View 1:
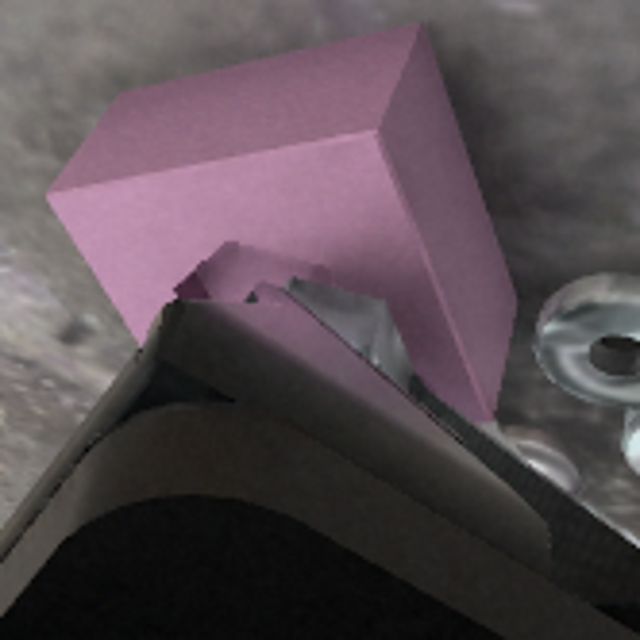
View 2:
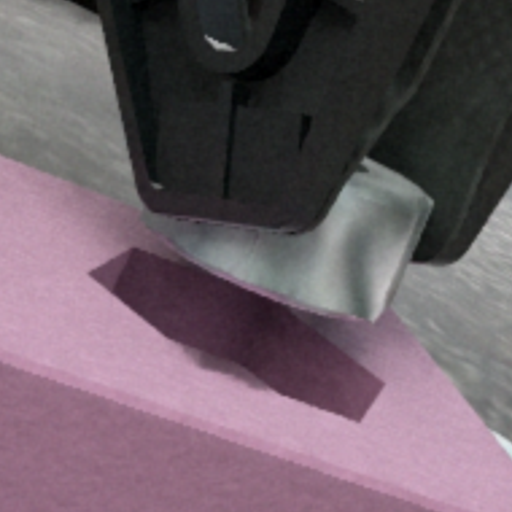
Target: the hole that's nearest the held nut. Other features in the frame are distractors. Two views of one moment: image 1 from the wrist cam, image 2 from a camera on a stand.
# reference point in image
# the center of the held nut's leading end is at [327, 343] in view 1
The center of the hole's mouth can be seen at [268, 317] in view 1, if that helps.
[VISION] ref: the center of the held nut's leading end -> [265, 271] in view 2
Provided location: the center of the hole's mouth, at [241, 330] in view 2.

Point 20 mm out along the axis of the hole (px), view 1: [215, 435]
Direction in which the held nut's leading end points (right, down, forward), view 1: [0.25, -0.64, 0.73]
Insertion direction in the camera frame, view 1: [0.29, -0.69, 0.66]
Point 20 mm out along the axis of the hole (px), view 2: [365, 83]
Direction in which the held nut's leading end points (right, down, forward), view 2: [-0.37, 0.89, 0.27]
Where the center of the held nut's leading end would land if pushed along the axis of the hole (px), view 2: [249, 302]
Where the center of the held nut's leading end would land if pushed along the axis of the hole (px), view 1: [333, 328]
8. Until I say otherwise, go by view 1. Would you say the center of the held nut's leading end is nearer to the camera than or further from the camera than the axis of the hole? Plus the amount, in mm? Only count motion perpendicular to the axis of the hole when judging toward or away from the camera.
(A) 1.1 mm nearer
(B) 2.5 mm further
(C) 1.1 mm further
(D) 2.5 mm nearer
D
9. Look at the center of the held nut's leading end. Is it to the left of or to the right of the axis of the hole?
Right
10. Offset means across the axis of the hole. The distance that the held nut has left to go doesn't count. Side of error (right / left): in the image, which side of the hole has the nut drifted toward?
Right
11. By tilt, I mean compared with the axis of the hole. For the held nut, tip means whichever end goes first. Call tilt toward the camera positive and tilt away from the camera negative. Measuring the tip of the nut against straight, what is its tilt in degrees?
-5°
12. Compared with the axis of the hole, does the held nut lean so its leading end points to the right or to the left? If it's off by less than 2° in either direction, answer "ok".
ok
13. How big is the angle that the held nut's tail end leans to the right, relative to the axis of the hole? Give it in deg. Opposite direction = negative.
1
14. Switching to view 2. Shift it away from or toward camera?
Toward
